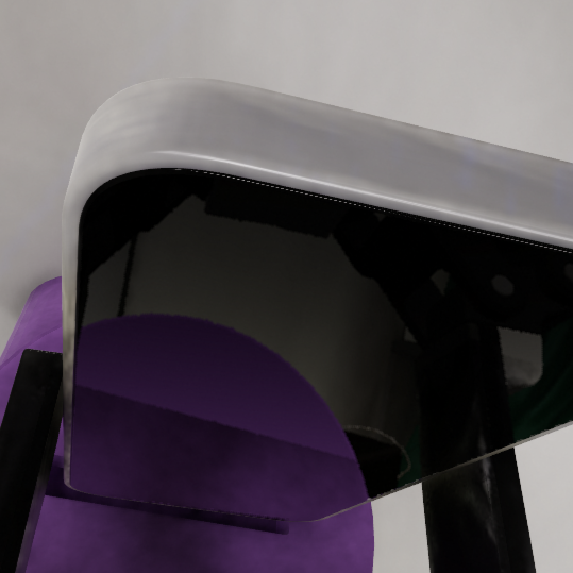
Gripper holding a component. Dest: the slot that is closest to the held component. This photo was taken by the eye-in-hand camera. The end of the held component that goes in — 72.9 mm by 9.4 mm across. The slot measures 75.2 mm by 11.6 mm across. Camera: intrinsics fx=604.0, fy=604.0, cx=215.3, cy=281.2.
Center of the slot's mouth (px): [170, 495]
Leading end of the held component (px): [192, 492]
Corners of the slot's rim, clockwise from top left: [49, 453], [290, 496], [289, 535], [38, 494]
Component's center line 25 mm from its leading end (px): [209, 475]
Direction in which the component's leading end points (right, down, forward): [-0.21, 0.48, 0.85]
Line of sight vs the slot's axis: 17°
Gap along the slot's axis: 5.6 mm
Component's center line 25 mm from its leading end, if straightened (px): [213, 469]
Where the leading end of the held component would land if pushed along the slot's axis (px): [188, 497]
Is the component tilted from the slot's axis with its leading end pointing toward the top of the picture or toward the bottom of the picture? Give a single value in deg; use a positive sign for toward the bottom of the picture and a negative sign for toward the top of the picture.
-4
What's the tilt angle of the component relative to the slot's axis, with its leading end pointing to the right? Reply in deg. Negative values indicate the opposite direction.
2
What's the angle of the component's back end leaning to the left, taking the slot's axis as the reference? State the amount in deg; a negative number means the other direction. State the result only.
2
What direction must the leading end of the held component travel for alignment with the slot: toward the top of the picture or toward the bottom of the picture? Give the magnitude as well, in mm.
Up, 0.2 mm
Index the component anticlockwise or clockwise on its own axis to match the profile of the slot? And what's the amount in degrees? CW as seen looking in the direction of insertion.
Clockwise, 1°
